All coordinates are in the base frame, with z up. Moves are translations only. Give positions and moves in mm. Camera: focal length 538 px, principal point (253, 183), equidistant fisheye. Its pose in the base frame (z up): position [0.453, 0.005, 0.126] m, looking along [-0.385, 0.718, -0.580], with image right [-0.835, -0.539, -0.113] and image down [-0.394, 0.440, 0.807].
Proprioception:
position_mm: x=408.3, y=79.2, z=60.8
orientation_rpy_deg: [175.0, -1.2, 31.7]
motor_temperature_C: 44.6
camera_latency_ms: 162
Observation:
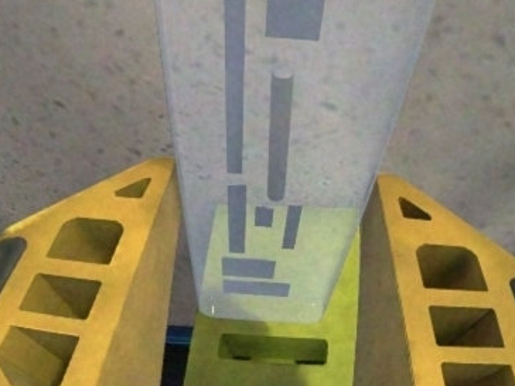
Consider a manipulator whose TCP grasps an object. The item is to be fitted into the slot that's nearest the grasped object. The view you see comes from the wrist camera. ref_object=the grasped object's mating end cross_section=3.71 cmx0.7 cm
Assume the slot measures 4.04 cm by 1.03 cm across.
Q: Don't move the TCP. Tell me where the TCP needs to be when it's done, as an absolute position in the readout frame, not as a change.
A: x=408.3, y=79.2, z=60.8
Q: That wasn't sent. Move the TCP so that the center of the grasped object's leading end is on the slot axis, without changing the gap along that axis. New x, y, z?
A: x=408.1, y=79.1, z=60.5
